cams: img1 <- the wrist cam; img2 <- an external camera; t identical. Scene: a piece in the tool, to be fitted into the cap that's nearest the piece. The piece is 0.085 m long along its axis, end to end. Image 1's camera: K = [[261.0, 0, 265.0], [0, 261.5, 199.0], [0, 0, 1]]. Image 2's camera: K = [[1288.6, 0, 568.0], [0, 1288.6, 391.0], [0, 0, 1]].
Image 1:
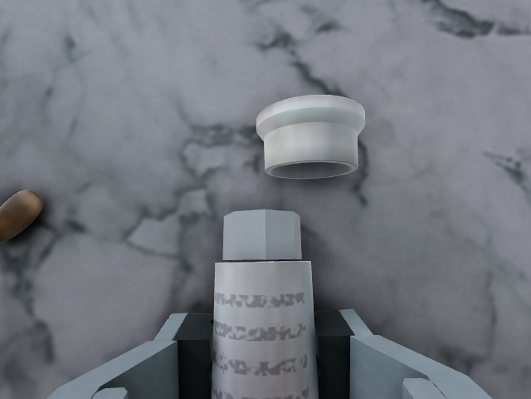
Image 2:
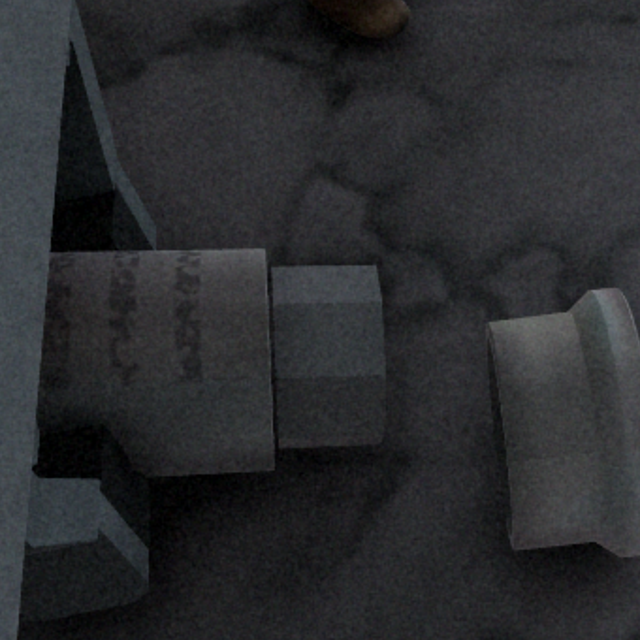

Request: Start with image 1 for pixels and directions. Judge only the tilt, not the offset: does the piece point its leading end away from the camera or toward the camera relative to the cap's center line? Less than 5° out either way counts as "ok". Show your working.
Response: If it were straight, the piece would be seen about 88° from end-on
It's seen about 81° from end-on
Its tail end leans 88 - 81 = 7° toward the camera, so its leading end points away from the camera
Final answer: away
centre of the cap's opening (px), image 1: (310, 171)
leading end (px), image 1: (262, 216)
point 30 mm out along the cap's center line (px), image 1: (312, 267)
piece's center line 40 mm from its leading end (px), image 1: (264, 357)
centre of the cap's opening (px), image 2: (499, 436)
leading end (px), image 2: (378, 356)
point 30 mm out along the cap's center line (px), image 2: (257, 465)
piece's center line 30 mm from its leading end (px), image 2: (140, 364)
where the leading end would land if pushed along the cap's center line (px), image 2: (484, 344)
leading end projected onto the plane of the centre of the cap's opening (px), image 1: (262, 172)

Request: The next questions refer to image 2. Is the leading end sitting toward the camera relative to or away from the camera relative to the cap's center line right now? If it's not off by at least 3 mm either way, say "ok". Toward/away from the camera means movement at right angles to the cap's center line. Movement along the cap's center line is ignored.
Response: away
